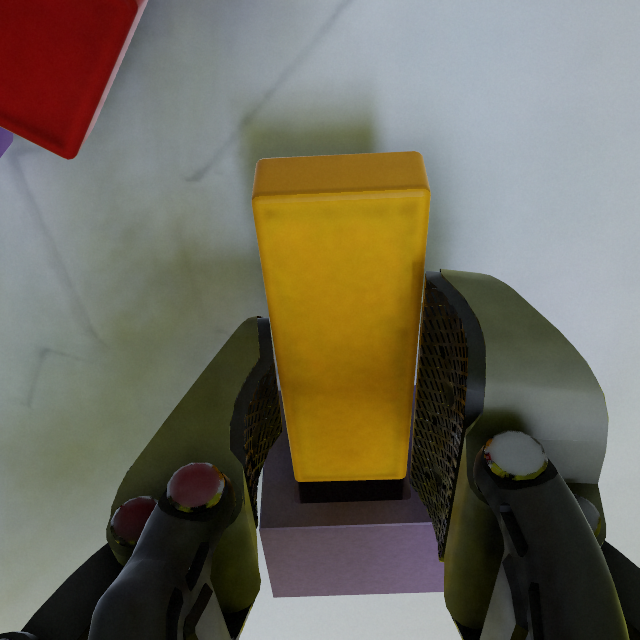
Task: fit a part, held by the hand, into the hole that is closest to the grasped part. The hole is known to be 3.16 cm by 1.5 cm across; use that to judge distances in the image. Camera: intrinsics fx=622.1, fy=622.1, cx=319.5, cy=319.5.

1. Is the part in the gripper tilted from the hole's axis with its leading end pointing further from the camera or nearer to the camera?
Further
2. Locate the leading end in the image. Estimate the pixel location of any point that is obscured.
[349, 461]
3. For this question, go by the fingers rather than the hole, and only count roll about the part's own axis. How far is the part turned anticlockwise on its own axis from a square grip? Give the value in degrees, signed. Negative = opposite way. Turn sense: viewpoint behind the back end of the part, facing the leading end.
0
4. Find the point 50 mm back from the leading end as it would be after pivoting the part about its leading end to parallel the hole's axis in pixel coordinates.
[346, 324]
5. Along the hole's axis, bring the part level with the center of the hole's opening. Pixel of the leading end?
[350, 477]
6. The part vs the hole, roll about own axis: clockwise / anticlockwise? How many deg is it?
Clockwise, 1 deg
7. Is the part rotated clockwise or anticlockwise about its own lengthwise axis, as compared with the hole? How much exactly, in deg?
Clockwise, 1 deg
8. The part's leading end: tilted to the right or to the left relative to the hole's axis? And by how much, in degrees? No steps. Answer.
0 deg
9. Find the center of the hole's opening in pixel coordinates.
[351, 477]
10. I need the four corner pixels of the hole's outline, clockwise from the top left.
[295, 457], [405, 452], [411, 499], [294, 503]
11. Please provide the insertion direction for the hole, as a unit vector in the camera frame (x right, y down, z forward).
[0.04, 0.74, 0.67]
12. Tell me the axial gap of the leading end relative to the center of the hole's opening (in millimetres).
7.8 mm
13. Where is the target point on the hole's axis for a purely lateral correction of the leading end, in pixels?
[351, 461]
